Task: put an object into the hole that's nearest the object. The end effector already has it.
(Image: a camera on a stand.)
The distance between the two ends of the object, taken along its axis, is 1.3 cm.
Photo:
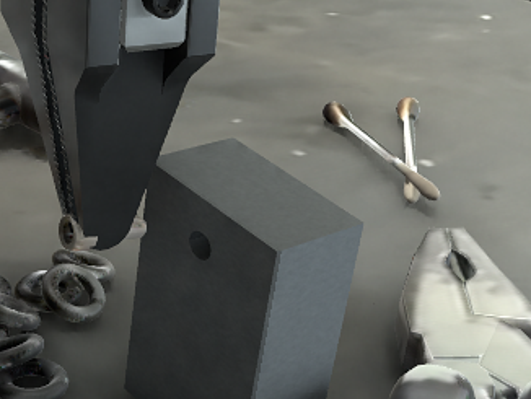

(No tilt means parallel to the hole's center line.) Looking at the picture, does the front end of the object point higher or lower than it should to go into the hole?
lower

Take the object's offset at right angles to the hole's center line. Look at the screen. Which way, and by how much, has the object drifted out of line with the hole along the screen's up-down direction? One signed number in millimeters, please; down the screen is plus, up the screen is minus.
-5.8 mm

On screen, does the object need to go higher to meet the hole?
No

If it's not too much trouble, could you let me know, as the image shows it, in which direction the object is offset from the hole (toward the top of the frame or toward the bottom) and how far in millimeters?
Toward the top of the frame, 5.8 mm

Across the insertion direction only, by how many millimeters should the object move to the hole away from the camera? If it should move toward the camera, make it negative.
+7.1 mm

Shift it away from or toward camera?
Away
